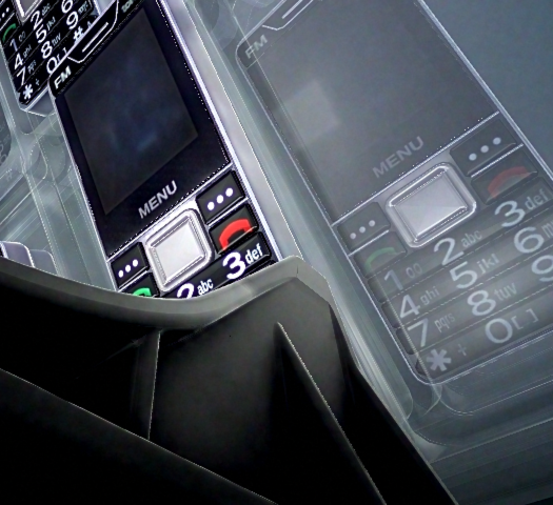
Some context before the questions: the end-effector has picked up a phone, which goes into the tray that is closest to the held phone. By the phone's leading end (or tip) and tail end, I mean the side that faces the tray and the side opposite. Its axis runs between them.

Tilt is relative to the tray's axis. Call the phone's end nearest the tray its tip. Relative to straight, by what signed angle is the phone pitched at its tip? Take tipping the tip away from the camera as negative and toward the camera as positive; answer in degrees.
+2°
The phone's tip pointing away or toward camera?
toward
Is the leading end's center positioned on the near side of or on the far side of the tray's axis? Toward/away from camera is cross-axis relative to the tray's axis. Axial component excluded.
Near side
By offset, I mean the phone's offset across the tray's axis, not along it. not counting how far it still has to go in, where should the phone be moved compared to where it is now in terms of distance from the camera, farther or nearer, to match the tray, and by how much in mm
farther, 6 mm
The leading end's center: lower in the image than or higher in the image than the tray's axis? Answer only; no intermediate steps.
Higher
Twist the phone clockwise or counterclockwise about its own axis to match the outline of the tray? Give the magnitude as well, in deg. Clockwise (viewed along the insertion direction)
Counterclockwise, 1 degree
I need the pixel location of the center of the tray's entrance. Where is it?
(167, 267)
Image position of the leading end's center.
(188, 194)
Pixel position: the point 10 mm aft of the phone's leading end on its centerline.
(164, 189)
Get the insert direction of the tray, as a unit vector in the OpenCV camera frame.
[0.63, 0.05, 0.78]
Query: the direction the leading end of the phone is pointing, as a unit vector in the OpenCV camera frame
[0.65, 0.05, 0.76]
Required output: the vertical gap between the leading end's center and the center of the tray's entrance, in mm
2 mm
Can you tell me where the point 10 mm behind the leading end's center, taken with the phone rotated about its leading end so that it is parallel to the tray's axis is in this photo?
(164, 189)
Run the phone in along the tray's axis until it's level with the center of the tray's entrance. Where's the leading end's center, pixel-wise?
(192, 195)
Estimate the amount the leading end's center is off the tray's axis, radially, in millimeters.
23 mm
